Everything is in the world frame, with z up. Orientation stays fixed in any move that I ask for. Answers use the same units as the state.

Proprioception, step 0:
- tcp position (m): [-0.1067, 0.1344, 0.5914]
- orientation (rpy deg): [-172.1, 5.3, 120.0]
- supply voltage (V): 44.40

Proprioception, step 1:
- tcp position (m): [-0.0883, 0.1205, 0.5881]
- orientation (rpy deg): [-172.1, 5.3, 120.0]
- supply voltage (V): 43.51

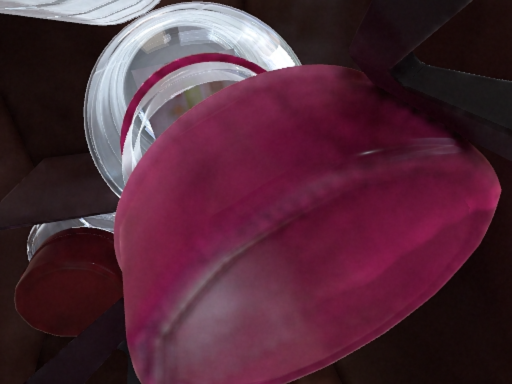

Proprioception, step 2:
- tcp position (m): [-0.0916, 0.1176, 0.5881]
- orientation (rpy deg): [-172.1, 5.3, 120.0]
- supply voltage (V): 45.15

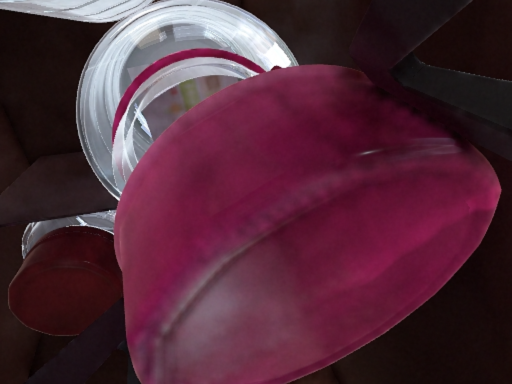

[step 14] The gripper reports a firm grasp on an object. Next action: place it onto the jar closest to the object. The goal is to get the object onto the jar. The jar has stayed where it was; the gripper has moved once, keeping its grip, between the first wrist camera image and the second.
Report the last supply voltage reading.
45.15 V
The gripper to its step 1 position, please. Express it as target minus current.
[0.0033, 0.0029, 0.0000]
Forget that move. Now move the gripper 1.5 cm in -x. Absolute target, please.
[-0.1066, 0.1176, 0.5881]
